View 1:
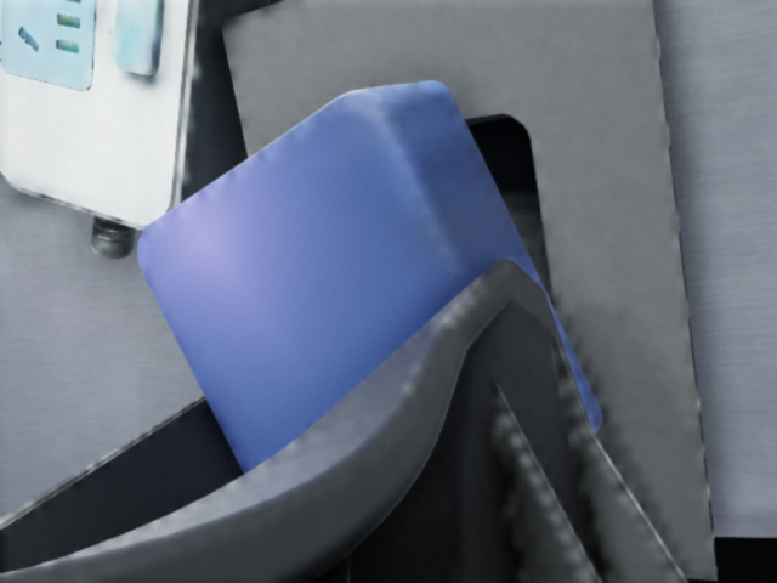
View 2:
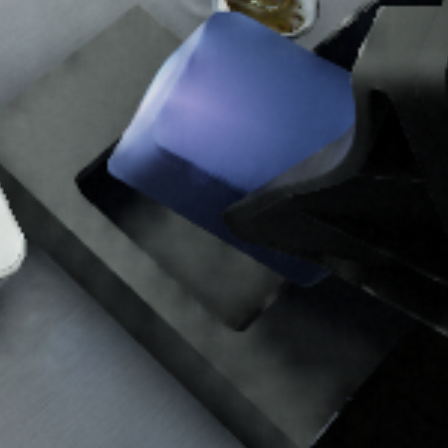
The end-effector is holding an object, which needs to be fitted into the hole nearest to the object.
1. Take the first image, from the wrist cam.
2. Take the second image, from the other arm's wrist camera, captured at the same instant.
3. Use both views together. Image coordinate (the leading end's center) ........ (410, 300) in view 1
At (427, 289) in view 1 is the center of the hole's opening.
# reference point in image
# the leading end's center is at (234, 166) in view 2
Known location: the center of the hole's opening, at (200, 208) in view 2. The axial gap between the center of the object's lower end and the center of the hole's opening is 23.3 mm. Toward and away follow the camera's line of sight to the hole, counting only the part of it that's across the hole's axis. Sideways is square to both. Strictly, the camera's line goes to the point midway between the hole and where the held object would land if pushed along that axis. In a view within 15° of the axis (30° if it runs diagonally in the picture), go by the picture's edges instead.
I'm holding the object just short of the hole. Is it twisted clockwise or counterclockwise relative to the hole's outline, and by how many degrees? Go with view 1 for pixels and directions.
Counterclockwise, 16 degrees.

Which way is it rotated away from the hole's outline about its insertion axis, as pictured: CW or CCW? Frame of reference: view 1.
CCW

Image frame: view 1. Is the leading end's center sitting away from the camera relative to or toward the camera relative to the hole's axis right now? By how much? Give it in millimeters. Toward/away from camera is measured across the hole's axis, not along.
Toward, 5.5 mm

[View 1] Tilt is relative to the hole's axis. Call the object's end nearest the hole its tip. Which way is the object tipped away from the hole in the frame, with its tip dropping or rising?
rising

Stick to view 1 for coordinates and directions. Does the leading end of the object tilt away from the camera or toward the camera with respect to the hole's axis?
Toward

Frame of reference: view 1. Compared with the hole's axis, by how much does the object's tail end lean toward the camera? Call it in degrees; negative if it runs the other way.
-6
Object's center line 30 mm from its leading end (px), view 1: (336, 350)
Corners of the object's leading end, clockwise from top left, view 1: (240, 194), (444, 67), (611, 425), (382, 482)
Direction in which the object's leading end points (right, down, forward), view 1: [0.45, -0.28, 0.85]
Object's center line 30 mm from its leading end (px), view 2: (279, 129)
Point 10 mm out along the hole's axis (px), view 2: (212, 196)
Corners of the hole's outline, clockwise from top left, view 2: (67, 181), (168, 96), (335, 236), (237, 338)
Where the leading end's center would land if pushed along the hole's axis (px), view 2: (203, 196)
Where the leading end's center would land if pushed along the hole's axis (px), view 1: (445, 278)

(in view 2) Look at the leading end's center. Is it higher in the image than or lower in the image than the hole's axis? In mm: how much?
Higher, 2.1 mm

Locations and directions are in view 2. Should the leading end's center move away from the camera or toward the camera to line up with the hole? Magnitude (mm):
Toward, 5.2 mm

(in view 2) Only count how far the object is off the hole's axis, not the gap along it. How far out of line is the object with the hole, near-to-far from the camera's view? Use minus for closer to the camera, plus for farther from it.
+5.2 mm

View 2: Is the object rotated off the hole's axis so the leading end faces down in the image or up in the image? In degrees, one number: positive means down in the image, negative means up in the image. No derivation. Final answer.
-4

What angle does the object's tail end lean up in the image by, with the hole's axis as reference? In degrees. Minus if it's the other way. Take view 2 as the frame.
-4
